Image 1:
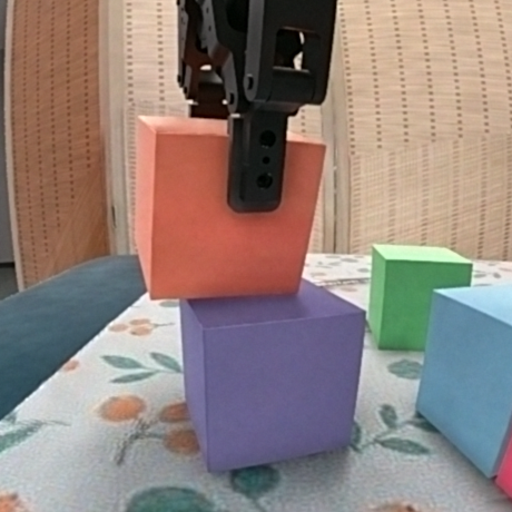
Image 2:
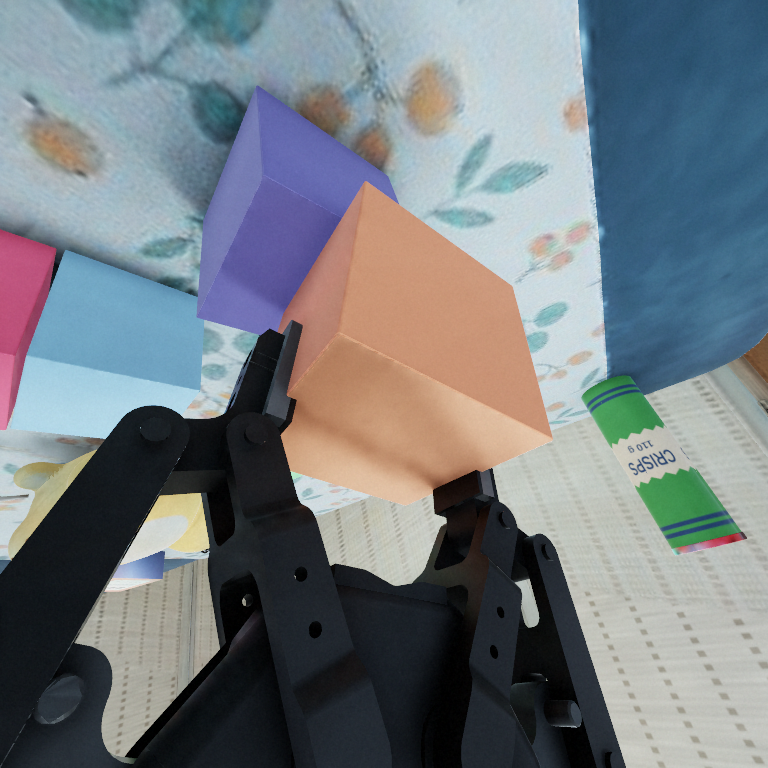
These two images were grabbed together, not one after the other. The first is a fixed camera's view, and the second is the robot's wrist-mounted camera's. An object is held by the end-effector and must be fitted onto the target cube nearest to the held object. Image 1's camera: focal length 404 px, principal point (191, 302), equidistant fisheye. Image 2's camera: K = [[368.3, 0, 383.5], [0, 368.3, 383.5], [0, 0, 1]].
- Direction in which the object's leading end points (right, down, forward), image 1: [-0.07, 0.86, 0.51]
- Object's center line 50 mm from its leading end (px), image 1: (218, 167)
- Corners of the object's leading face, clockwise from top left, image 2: (365, 179), (513, 286), (407, 374), (283, 313)
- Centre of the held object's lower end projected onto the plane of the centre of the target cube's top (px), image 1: (209, 286)
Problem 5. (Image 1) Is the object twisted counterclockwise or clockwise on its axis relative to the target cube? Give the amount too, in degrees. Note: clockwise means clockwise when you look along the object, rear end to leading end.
Counterclockwise, 3.6°
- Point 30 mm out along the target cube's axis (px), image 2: (318, 344)
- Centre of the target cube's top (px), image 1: (262, 296)
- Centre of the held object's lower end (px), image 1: (208, 263)
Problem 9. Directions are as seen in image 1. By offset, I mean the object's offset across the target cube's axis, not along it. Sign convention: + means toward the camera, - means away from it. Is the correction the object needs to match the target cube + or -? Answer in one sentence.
The correction is +.
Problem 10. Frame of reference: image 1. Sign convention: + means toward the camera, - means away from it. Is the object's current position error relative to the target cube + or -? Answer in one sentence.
The error is -.
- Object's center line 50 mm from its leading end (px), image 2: (386, 395)
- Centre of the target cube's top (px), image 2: (309, 290)
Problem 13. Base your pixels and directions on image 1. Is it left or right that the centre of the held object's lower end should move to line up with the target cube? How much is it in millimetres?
Right, 26.1 mm
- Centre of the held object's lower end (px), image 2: (391, 300)
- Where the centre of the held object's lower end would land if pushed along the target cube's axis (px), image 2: (385, 280)
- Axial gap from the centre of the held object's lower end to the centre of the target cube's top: 12.5 mm
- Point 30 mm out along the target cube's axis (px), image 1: (262, 232)
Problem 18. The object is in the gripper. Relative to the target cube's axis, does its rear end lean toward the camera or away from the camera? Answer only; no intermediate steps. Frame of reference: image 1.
Toward
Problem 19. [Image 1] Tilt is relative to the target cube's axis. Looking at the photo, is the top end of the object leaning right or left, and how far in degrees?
Right, 8.0°
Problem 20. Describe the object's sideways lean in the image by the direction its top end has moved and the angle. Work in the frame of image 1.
Right, 8.0°
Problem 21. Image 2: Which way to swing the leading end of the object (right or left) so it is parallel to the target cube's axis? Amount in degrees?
Left, 14.2°
